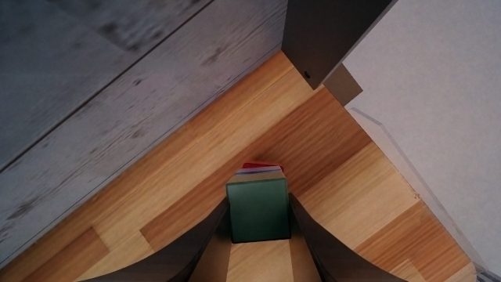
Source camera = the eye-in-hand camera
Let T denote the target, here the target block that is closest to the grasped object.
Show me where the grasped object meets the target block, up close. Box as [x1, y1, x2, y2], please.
[210, 150, 310, 250]
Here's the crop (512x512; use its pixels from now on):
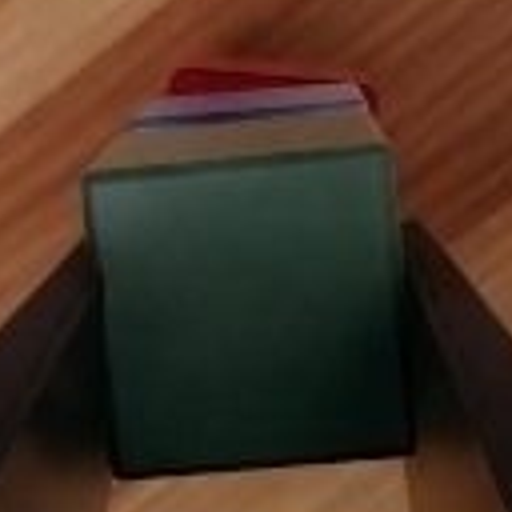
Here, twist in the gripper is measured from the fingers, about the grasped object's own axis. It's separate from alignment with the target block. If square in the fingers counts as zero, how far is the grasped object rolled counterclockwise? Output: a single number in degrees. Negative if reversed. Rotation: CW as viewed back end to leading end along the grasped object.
6.1
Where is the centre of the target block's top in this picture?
[256, 233]
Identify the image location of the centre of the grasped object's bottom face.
[256, 247]
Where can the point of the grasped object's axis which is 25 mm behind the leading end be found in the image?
[251, 304]
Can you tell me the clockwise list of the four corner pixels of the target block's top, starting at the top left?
[124, 119], [369, 100], [390, 348], [144, 364]
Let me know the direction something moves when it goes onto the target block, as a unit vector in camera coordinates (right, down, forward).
[0.06, 0.01, 1.00]
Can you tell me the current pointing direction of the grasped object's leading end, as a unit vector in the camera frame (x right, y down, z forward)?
[0.05, 0.00, 1.00]
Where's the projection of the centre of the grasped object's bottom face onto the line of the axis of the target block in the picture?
[254, 246]
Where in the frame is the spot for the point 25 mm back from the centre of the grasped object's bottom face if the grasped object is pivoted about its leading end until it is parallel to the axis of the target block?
[248, 301]
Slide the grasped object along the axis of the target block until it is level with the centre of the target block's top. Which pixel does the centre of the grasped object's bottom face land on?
[257, 234]
